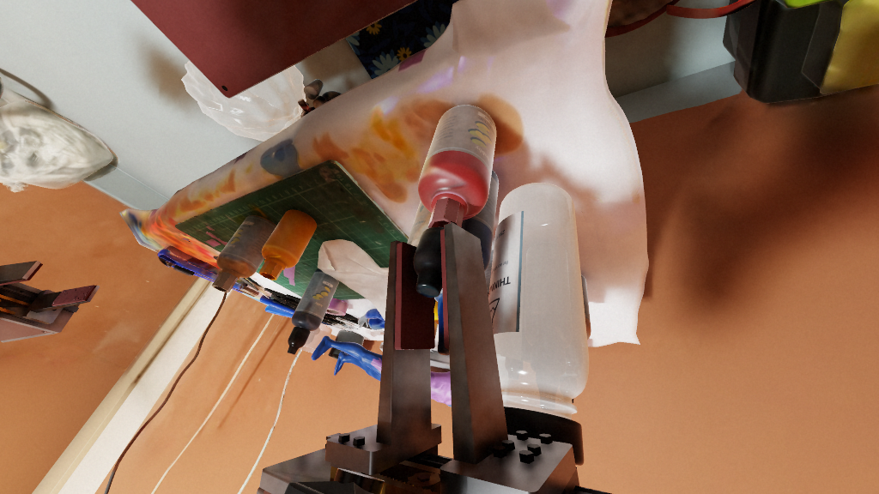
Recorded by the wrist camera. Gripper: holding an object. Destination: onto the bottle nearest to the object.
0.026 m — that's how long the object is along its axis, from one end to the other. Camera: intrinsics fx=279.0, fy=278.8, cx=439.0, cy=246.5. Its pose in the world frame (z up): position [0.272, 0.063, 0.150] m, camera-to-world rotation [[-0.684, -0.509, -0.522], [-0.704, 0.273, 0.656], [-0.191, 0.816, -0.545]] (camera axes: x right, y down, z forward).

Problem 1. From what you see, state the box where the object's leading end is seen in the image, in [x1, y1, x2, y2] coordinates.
[420, 226, 463, 254]
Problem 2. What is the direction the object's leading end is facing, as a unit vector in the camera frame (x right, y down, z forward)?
[0.20, -0.76, 0.61]
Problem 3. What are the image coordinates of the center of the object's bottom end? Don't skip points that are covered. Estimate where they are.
(441, 241)
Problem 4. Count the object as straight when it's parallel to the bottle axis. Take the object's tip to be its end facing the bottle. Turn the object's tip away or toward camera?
toward
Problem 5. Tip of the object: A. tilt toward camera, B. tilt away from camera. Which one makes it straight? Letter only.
A
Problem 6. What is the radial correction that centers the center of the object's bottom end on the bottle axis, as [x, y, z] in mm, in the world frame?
[1.4, -1.3, 0.0]
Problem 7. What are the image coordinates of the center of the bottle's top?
(444, 229)
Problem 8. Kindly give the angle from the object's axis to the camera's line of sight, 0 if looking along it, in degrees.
51°
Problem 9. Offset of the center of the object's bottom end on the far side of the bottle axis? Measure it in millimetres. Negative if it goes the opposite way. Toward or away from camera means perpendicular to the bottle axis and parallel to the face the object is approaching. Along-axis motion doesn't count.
2
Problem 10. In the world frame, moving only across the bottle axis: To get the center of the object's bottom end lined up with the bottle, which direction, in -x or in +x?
+x
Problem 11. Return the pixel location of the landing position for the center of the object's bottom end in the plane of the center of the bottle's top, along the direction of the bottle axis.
(444, 231)
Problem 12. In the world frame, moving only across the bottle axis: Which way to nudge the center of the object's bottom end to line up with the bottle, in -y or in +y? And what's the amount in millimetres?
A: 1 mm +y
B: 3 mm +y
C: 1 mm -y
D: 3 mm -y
C
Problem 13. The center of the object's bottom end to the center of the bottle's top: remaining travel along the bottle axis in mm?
6 mm
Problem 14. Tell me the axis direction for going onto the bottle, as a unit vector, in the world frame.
[0.00, 0.00, -1.00]
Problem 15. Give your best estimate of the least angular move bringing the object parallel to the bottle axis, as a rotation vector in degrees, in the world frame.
[-3, -4, 0]
